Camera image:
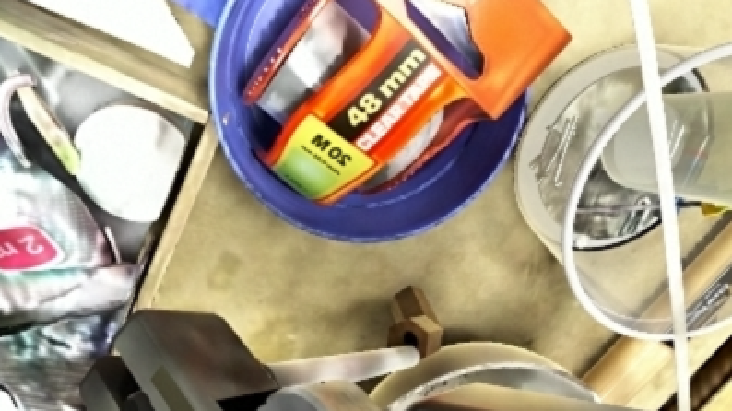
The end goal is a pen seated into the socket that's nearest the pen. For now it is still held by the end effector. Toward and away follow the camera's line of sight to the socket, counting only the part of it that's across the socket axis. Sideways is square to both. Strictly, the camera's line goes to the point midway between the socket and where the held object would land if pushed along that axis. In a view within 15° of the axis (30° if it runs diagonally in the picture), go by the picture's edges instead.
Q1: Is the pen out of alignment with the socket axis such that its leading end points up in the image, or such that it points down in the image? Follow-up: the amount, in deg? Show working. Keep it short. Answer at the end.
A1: Leading end at [409, 356]
50 mm back along its center line: [365, 365]
If it were straight, that would be at [367, 375]
The difference has a component of 10.1 px up in the image
At about 3.24 px/mm, that's 10.1 / 3.24 = 3.1 mm
Its tail end leans asin(3.1 / 50) = 4° that way, so its leading end points down in the image
Answer: Down, 4°
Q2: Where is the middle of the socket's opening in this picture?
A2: [406, 342]
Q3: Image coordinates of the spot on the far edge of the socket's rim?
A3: [397, 346]
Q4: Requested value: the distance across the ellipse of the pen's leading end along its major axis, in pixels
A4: 21 px
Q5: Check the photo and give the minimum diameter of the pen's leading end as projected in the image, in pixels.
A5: 19 px
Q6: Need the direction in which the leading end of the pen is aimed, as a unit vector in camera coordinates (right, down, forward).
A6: [0.38, 0.14, 0.91]
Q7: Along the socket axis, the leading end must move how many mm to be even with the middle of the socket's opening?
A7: Hard to tell from this far: probably 0 to 14 mm. A closer look would settle it.
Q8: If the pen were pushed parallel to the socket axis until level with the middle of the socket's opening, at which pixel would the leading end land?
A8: [410, 356]
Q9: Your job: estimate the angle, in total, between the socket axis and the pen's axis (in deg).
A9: 4°
